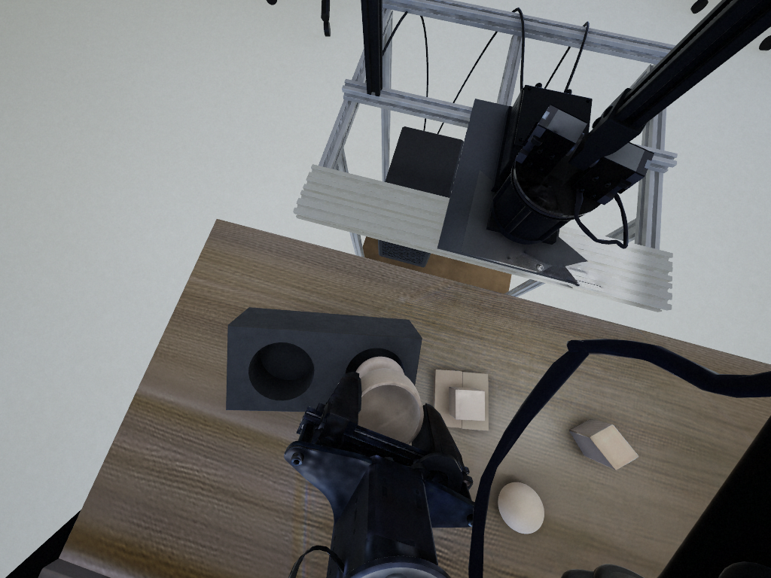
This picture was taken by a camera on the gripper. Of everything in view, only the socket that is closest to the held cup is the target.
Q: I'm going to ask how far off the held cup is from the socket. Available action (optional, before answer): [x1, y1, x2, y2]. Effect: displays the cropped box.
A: [300, 290, 460, 450]
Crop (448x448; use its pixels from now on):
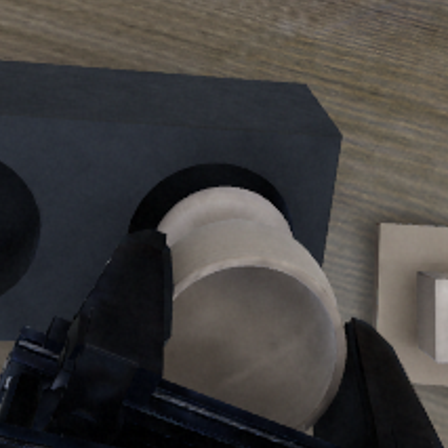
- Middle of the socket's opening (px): (211, 241)
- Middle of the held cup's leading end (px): (222, 256)
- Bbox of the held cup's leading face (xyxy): [149, 185, 293, 326]
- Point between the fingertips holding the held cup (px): (240, 309)
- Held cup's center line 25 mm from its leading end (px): (230, 293)
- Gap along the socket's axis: 13.6 mm
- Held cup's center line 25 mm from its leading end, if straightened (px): (233, 304)
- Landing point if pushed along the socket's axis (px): (217, 233)
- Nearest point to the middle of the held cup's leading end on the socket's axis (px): (216, 264)
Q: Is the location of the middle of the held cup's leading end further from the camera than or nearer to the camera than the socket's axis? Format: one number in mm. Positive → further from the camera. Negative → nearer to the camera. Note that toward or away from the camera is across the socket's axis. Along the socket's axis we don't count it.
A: -2.2
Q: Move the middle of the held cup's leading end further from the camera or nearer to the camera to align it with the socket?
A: Further
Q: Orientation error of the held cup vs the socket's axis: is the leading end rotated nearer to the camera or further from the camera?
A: Further
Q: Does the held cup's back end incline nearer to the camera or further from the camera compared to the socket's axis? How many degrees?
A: 7° nearer
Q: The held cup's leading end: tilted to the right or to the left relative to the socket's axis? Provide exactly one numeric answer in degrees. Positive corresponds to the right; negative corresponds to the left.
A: 0
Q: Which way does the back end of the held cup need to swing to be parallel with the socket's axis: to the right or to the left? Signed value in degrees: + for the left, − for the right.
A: 0
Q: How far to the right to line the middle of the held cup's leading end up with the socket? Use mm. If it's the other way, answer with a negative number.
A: -2.3
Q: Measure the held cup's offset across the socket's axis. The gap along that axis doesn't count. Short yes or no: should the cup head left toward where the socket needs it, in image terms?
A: Yes
